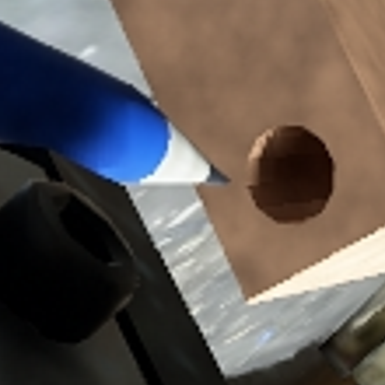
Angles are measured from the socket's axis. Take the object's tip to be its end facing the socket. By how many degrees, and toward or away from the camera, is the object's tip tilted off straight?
4 degrees, toward the camera.
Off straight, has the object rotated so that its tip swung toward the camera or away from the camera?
Toward the camera
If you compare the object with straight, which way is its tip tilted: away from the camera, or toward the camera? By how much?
Toward the camera, 4 degrees
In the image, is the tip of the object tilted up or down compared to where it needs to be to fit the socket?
down
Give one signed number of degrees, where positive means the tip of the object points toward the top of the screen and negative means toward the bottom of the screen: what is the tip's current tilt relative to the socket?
-17
